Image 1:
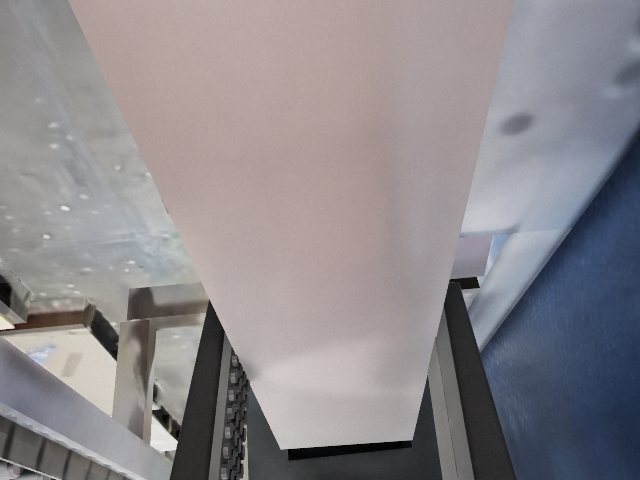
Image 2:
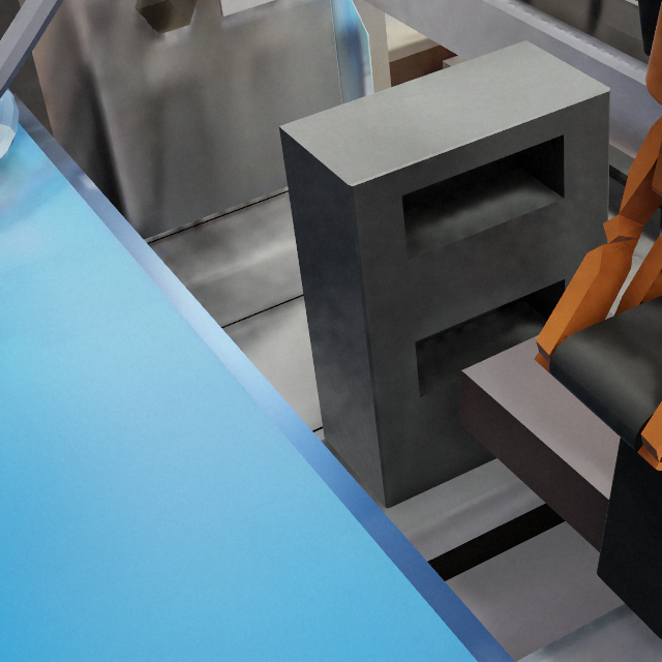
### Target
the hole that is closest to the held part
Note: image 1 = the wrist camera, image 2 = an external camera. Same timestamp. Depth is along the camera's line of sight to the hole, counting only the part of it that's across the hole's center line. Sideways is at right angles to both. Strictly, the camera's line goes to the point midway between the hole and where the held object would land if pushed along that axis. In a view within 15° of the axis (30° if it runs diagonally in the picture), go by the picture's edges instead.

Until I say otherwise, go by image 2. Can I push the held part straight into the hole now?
Not yet. Swing the held part's rear end 6° toward the viewer, pivoting on its leading end. Roll it 3° anticlockwise, as seen from its rear end. Move the held part 2 mm toward the bottom of the picture and 1 mm toward the viewer. Then push it straight in.
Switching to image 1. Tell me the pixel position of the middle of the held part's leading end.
(344, 419)
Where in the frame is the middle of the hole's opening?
(347, 428)
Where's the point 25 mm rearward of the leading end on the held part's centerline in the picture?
(341, 394)
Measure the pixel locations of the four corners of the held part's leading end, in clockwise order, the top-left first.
(280, 399), (405, 390), (412, 440), (280, 449)
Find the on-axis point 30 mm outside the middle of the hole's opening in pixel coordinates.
(352, 407)
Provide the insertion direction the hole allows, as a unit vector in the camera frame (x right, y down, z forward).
[-0.02, 0.52, 0.85]
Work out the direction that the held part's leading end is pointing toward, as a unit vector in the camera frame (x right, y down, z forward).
[0.07, 0.58, 0.81]
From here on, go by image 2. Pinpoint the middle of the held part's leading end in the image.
(531, 363)
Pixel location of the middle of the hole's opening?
(492, 338)
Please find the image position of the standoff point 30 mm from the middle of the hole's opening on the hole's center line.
(561, 397)
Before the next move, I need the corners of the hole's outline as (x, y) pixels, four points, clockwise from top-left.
(415, 342), (564, 279), (565, 334), (420, 397)
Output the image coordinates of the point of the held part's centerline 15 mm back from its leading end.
(570, 396)
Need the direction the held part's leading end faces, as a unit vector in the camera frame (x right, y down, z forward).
[-0.55, -0.52, 0.66]
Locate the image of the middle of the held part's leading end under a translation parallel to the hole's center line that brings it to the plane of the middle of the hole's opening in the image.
(498, 335)
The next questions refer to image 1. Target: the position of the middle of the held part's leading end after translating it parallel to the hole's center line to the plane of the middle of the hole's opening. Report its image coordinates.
(342, 429)
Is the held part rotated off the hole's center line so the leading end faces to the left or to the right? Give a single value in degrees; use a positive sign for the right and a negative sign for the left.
5
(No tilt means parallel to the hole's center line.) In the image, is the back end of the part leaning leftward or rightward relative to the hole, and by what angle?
Leftward, 5°
